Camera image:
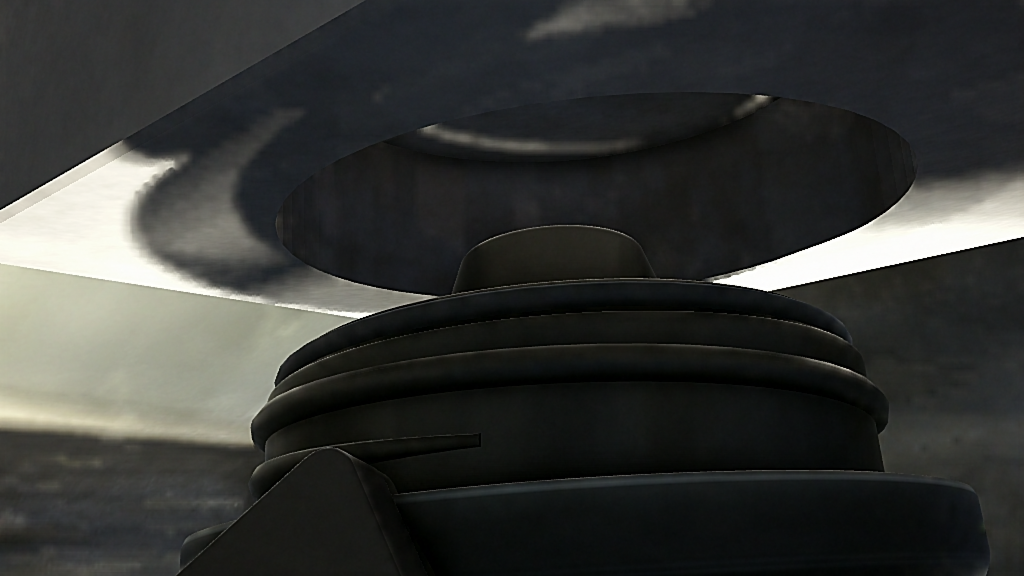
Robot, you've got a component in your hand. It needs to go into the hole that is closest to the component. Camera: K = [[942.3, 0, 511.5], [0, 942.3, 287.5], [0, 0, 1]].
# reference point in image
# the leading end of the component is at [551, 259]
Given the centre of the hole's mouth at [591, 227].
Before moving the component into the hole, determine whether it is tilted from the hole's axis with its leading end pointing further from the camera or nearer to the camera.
Further
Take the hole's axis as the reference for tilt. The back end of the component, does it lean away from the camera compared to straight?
No
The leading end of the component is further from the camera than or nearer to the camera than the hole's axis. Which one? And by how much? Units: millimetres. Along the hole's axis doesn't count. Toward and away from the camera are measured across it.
Further, 5.9 mm
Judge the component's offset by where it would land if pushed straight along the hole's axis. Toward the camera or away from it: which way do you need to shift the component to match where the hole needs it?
Toward
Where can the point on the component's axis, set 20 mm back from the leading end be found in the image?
[562, 406]
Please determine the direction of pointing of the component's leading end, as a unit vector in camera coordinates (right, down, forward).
[-0.06, -0.94, 0.33]
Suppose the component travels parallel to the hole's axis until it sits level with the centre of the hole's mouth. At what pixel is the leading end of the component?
[550, 243]
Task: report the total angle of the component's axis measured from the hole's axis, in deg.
5.8°
